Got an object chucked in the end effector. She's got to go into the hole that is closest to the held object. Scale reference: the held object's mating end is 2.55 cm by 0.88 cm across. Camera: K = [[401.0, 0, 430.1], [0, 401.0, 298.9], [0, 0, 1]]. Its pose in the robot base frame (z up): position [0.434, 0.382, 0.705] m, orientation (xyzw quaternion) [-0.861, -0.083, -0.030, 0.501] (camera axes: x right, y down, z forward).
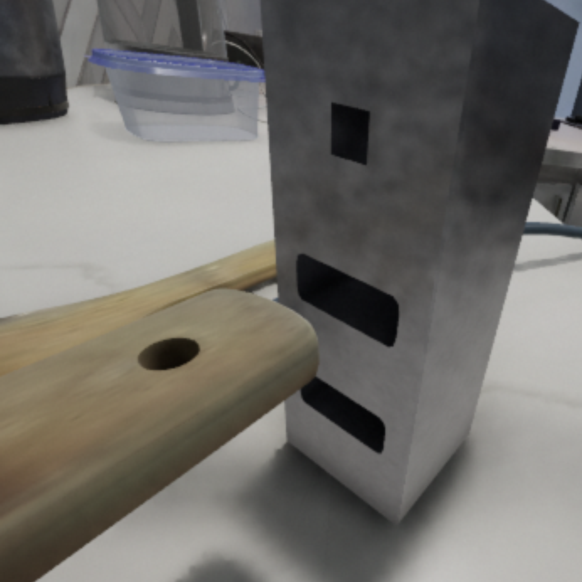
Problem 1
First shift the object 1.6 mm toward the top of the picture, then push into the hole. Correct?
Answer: No. That move goes the wrong way. Swing the object's back end 3° toward the top of the picture and 3° to the far side, pivoting on its leading end. Move the object 1.6 mm toward the bottom of the picture. Then push it straight in.

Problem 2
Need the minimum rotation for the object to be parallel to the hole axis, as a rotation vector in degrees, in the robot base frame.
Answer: [0, 0, -4]

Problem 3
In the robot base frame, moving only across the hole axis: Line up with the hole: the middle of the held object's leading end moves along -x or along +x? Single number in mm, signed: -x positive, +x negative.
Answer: -0.8

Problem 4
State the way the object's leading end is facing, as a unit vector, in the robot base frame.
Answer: [0.39, 0.92, 0.01]

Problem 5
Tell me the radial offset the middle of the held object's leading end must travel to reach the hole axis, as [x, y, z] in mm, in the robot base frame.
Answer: [0.8, -0.4, -1.3]

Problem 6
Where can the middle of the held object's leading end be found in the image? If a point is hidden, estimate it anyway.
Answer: [281, 319]

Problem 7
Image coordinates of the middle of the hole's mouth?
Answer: [343, 298]

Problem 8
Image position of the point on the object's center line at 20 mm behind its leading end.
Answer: [170, 379]

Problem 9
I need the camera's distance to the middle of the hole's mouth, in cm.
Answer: 8.6 cm

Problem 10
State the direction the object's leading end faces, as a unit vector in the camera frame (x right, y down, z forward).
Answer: [0.49, -0.39, 0.78]

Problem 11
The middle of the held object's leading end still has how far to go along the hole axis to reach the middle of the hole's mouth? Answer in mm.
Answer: 14.8 mm

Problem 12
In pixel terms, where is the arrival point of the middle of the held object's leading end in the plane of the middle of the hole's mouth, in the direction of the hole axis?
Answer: [340, 291]

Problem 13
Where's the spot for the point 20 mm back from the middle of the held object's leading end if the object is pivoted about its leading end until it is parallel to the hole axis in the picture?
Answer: [164, 374]
